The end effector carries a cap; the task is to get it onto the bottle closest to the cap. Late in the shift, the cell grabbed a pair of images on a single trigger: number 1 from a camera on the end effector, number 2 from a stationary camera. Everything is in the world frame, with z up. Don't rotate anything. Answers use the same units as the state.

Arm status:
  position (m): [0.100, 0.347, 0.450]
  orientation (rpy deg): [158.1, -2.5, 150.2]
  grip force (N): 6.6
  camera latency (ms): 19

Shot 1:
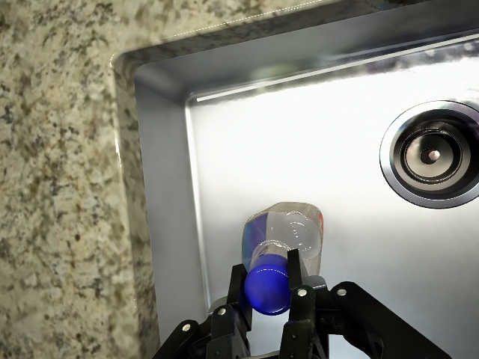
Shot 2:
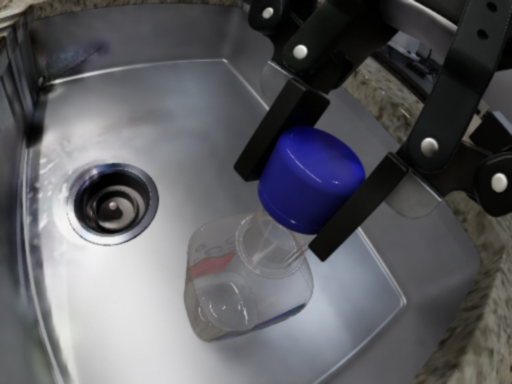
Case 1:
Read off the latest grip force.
6.6 N
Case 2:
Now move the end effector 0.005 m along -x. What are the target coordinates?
[0.095, 0.347, 0.450]
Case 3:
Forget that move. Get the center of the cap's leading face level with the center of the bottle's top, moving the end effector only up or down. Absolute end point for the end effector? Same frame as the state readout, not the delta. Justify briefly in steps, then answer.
Now at [0.100, 0.347, 0.450]
Move by [0.000, 0.000, -0.007]
x: 0.100 + 0.000 = 0.100
y: 0.347 + 0.000 = 0.347
z: 0.450 - 0.007 = 0.443
Final answer: [0.100, 0.347, 0.443]
